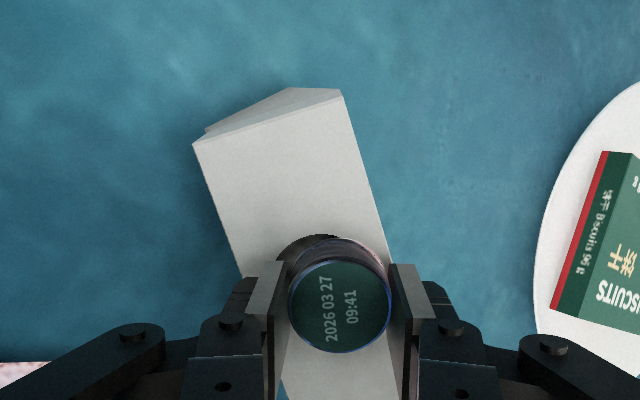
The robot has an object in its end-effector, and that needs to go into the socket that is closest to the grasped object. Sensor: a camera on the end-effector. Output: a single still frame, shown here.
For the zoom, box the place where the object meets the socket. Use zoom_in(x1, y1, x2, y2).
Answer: zoom_in(210, 170, 430, 390)
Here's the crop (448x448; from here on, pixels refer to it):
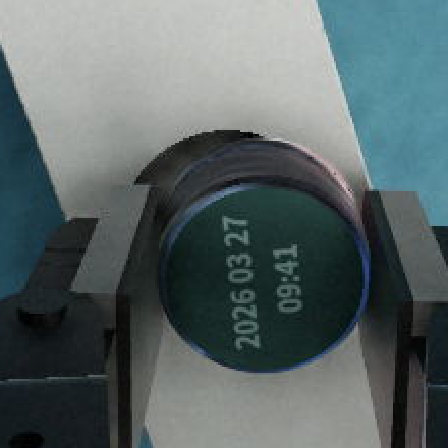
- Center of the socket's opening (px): (226, 229)
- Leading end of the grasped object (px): (261, 231)
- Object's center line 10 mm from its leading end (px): (263, 262)
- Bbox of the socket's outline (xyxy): [122, 130, 331, 323]
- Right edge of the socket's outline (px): (331, 225)
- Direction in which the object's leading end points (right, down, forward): [0.00, -0.27, 0.96]
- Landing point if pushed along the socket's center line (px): (260, 228)
